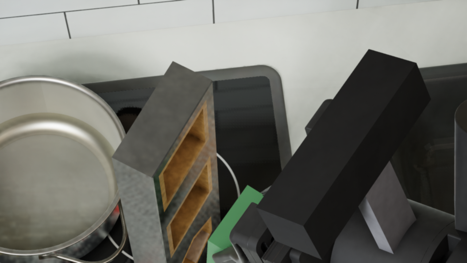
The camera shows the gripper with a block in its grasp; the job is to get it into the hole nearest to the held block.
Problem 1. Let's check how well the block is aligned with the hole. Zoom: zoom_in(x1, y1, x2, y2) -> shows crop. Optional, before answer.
zoom_in(130, 73, 320, 263)
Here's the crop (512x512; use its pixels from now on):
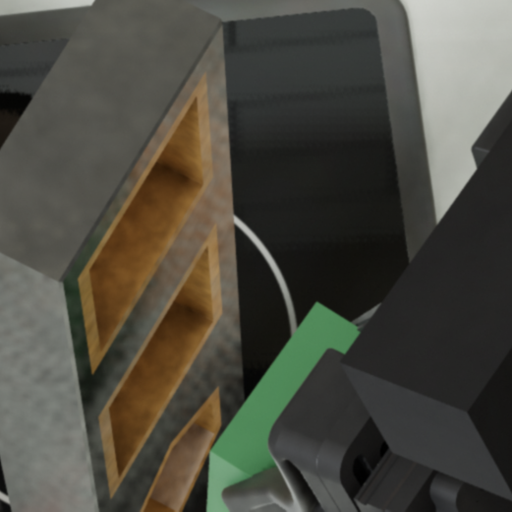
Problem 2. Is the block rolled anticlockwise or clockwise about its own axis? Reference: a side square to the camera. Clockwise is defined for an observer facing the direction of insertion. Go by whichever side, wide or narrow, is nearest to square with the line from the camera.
Clockwise
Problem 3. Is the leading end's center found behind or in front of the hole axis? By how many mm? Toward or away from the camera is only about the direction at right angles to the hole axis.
In front, 3.4 mm
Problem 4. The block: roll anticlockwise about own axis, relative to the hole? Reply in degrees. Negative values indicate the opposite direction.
-1.2
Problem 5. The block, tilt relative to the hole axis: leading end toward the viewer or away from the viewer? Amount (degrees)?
Toward, 0.9°
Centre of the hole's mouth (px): (162, 363)
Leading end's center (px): (260, 410)
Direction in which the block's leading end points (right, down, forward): [-0.83, -0.51, 0.20]
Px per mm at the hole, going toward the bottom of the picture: 5.0
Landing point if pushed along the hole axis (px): (160, 359)
